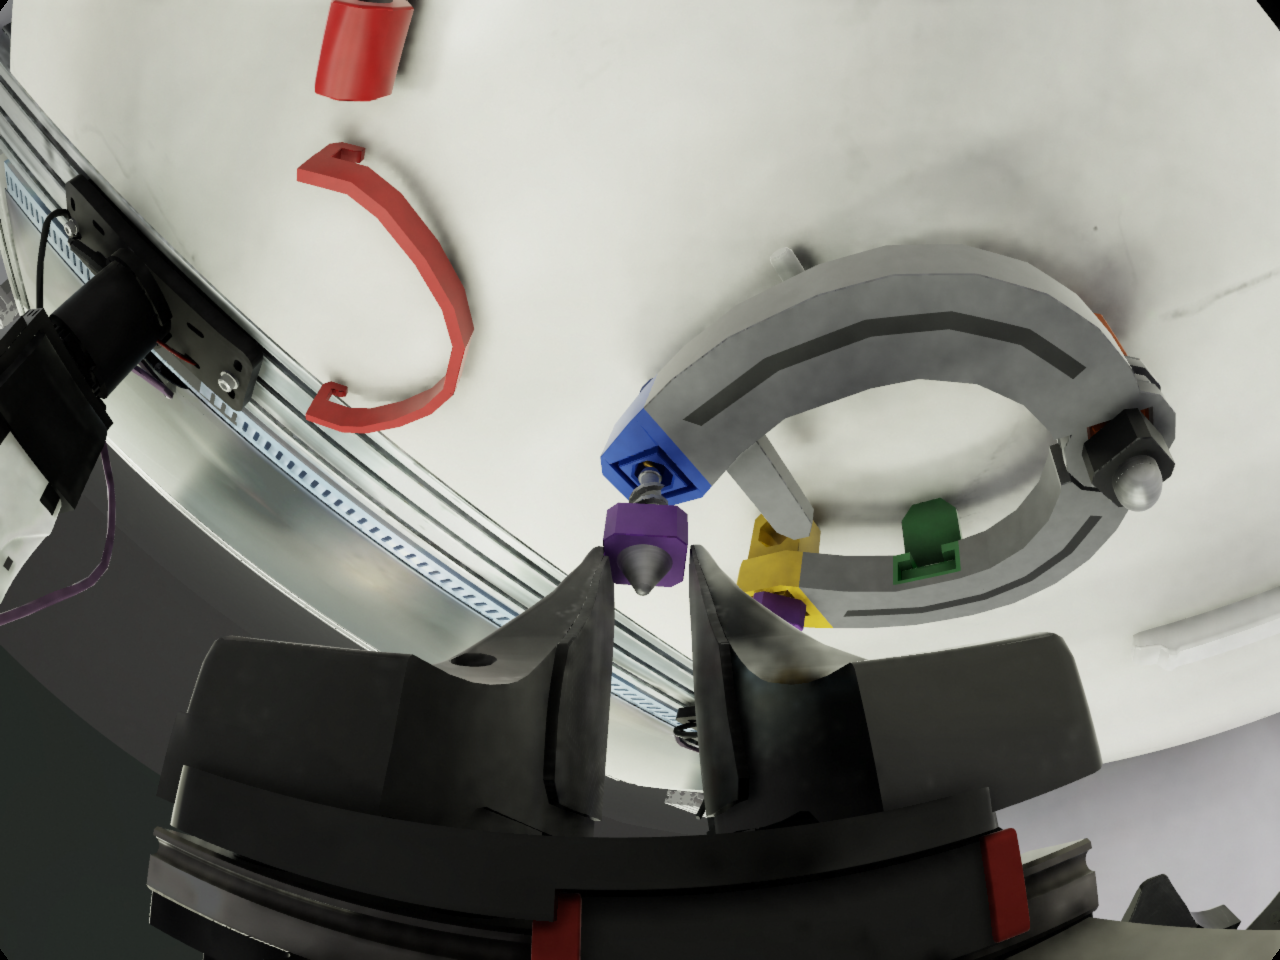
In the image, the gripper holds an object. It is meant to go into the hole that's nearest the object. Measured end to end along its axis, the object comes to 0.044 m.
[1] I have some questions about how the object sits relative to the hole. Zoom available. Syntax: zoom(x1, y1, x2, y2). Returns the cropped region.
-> zoom(580, 410, 730, 560)
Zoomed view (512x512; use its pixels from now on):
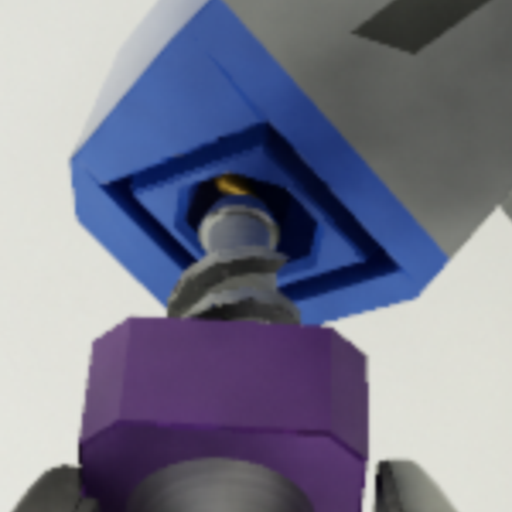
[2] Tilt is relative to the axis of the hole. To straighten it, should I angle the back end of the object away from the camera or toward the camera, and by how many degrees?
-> Away from the camera, 9.3 degrees
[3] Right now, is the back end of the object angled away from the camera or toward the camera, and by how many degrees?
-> Toward the camera, 9.3 degrees
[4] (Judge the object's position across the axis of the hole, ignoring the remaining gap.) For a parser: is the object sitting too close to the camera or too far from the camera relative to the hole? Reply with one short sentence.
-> It is too close to the camera.
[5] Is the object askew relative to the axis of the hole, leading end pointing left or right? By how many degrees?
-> 10.6° left
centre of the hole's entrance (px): [248, 227]
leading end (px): [240, 214]
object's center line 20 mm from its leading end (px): [229, 381]
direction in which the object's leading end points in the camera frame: [0.06, -0.68, 0.73]
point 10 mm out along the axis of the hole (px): [218, 311]
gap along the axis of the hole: 2.0 mm
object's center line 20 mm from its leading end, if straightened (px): [176, 392]
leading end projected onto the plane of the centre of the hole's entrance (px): [246, 197]
